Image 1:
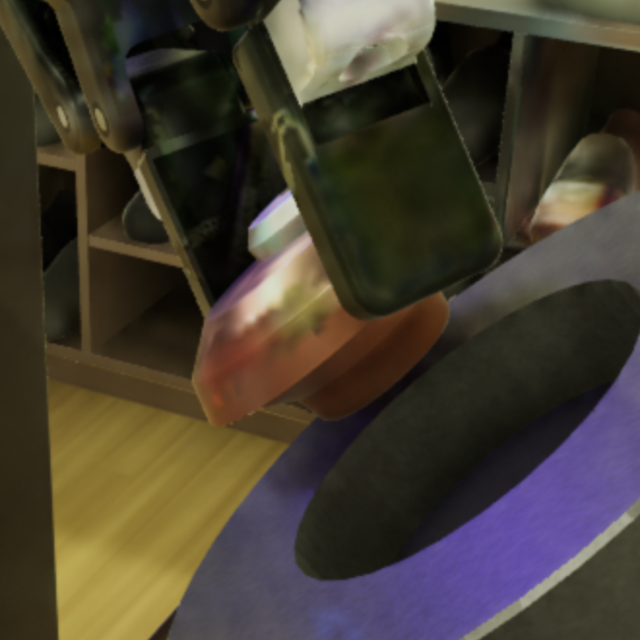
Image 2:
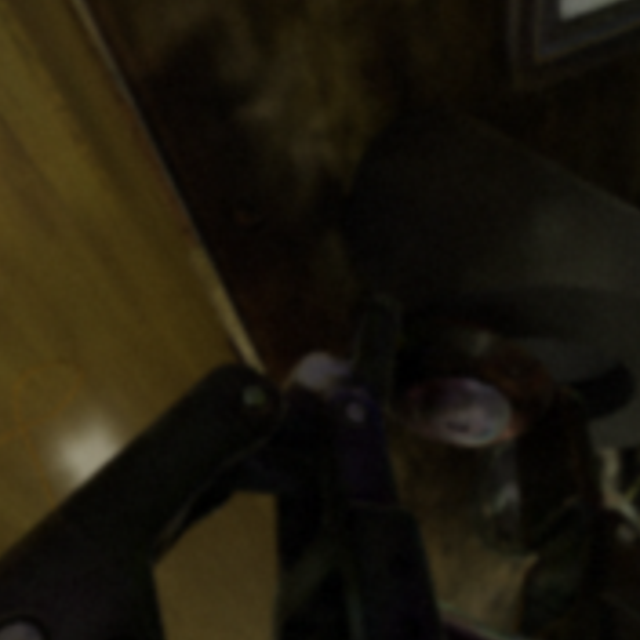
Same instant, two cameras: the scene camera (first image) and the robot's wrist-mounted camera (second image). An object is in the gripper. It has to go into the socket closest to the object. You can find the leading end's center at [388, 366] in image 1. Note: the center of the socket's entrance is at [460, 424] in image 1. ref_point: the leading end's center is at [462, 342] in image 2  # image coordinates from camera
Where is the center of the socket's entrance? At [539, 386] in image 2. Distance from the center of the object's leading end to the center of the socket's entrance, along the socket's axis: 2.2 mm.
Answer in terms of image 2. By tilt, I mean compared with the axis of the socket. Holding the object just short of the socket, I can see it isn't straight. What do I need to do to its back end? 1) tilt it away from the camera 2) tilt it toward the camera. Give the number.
1
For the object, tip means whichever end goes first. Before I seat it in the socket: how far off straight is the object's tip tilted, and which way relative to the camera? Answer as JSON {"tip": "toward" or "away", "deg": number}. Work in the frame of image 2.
{"tip": "away", "deg": 2}
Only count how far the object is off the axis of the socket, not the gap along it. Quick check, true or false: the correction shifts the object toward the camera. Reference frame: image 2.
False
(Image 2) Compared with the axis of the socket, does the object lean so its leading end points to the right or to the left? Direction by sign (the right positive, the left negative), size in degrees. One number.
3
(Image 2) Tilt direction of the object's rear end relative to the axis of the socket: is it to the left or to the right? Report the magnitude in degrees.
left, 3°
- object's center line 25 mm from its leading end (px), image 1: [271, 235]
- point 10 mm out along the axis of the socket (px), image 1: [409, 363]
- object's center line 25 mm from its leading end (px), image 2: [447, 427]
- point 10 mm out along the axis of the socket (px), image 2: [538, 417]
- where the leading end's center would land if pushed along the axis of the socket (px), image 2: [463, 335]
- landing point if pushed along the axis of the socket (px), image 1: [398, 378]
